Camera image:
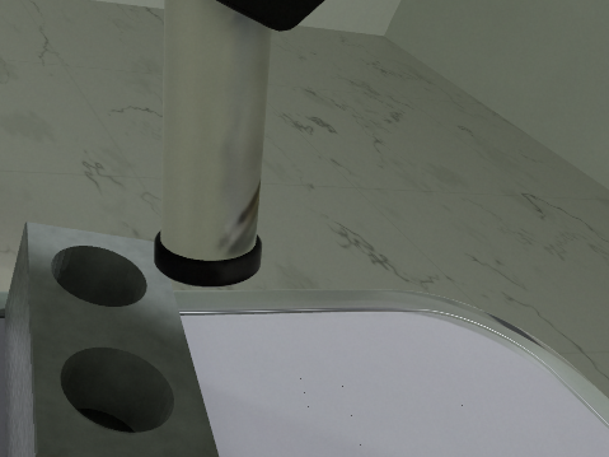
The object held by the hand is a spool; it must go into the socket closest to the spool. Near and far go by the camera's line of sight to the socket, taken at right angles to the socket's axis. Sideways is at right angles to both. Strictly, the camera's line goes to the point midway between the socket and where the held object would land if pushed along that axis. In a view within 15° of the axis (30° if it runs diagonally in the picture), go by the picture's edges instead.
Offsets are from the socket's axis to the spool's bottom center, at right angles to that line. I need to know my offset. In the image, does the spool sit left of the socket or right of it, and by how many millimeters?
Right of it, 7 mm
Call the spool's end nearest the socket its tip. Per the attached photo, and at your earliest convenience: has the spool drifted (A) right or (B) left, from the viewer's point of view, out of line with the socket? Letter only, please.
A
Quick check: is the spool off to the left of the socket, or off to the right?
It's off to the right.
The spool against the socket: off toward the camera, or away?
away
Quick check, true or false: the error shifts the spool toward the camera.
False
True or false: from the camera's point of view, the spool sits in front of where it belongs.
False
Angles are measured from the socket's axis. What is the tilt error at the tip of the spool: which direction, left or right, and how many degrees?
Right, 17°
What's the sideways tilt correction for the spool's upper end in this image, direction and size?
Right, 17°
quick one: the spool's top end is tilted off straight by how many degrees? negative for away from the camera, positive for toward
-2°
